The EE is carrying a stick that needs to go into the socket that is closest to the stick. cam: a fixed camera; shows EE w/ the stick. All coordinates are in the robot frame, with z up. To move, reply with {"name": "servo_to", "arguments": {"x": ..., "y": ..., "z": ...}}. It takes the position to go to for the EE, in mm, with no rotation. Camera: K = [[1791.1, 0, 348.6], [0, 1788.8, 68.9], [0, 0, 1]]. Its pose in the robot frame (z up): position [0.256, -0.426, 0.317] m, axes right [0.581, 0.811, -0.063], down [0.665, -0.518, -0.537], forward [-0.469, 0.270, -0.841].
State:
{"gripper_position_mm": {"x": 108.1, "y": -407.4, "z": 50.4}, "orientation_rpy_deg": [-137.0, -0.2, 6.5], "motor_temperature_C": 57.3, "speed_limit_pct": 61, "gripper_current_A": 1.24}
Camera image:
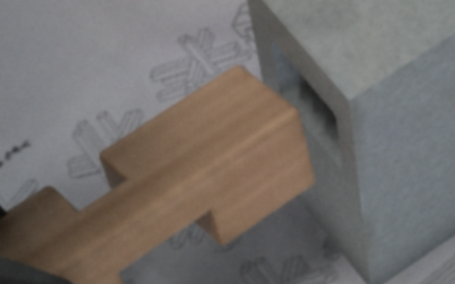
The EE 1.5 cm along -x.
{"name": "servo_to", "arguments": {"x": 93.1, "y": -407.4, "z": 50.4}}
